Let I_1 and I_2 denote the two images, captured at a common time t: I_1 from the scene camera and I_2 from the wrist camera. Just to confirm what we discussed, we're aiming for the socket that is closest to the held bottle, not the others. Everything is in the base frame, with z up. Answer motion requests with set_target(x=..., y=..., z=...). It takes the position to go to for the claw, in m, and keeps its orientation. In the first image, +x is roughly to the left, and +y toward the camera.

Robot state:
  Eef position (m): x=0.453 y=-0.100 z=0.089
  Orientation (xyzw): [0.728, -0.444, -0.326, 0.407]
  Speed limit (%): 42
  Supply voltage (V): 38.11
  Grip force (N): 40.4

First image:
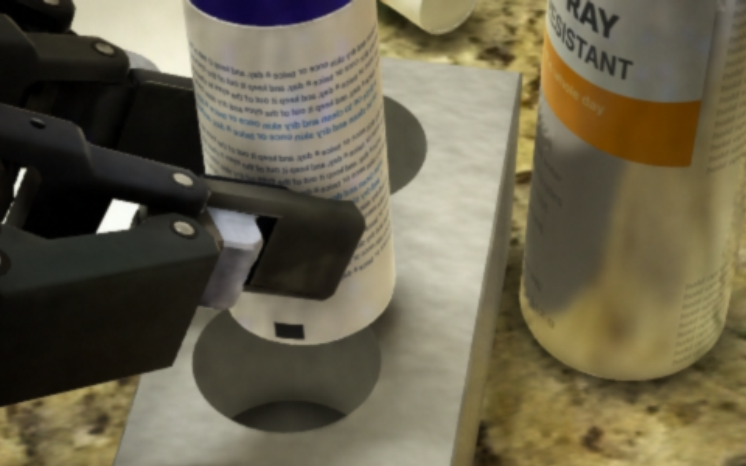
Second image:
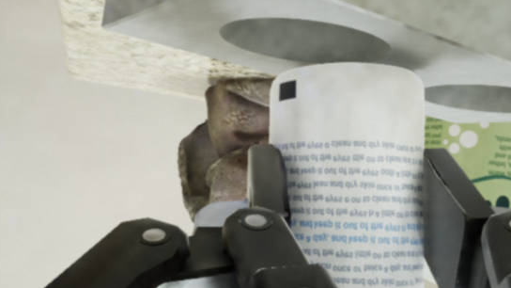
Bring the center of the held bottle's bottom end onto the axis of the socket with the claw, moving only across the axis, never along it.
set_target(x=0.458, y=-0.085, z=0.089)

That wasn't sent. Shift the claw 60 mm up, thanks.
set_target(x=0.453, y=-0.100, z=0.149)
